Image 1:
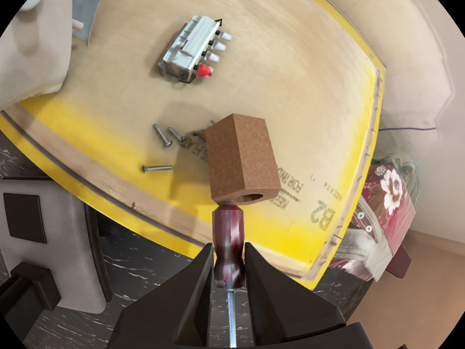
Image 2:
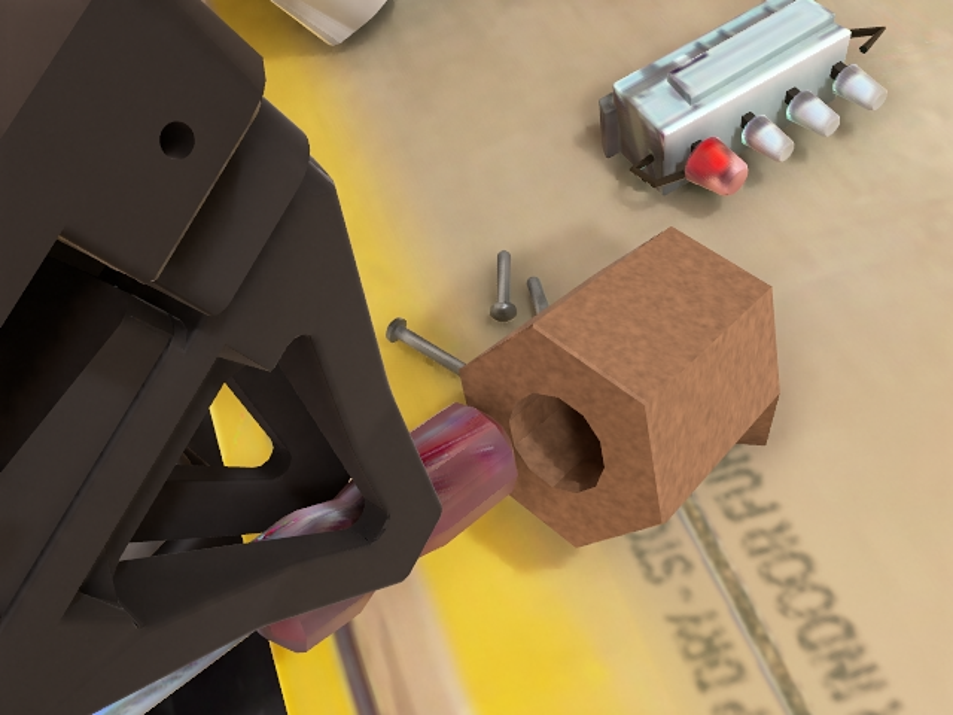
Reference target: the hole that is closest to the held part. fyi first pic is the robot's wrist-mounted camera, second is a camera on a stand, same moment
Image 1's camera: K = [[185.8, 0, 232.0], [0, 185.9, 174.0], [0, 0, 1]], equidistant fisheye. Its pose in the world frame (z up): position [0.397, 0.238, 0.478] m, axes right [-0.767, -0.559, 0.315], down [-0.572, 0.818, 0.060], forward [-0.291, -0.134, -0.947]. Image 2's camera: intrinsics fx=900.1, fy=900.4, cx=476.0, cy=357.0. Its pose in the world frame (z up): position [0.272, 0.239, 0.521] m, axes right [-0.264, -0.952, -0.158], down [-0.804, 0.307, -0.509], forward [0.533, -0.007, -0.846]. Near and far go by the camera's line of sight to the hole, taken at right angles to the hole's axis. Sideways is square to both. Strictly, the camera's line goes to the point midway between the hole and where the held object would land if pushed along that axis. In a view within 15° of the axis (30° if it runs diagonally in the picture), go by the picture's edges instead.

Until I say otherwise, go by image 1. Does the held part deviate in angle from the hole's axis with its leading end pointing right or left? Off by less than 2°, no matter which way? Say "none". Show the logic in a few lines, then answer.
Leading end at [227, 205]
50 mm back along its center line: [230, 280]
If it were straight, that would be at [238, 280]
The difference has a component of 8.0 px left
At about 1.56 px/mm, that's 8.0 / 1.56 = 5.1 mm
Its tail end leans asin(5.1 / 50) = 6° that way, so its leading end points right
Final answer: Right
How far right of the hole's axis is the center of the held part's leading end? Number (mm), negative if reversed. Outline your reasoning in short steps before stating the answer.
Leading end at [227, 205], hole at [247, 198]
Gap along the axis ≈ 2.8 mm
Pushed straight in, it lands at [227, 201]
Its miss has a component of 20.4 px left
Scale that way ≈ 1.51 px/mm
Offset = 20.4 / 1.51 = 13.5 mm
Final answer: -13.5
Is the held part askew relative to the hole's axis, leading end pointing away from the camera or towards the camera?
Towards
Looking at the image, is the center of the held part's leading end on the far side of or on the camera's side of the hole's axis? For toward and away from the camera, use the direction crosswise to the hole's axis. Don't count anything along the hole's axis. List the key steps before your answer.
Image 1: leading end at [227, 205], hole at [247, 198]
Image 2: leading end at [491, 439], hole at [555, 443]
Let g be the gap along the axis, d the offset away from image 1's camera, and s the offset to the right in image 1
s ≈ -13.5 mm
In image 1 it looks 2.8 mm out along the axis: 0.98 g + 0.21 d + 0.01 s = 2.8
In image 2 it looks -8.8 mm across the axis (down is positive): 0.7 d + 0.72 s = -8.8
Solving: g = 2.7 mm, d = 1.3 mm
Final answer: Far side
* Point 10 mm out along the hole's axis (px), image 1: [249, 213]
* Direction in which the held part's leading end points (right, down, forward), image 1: [-0.03, -0.95, 0.31]
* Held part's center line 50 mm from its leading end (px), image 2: [283, 591]
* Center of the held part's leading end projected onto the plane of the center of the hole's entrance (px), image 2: [500, 432]
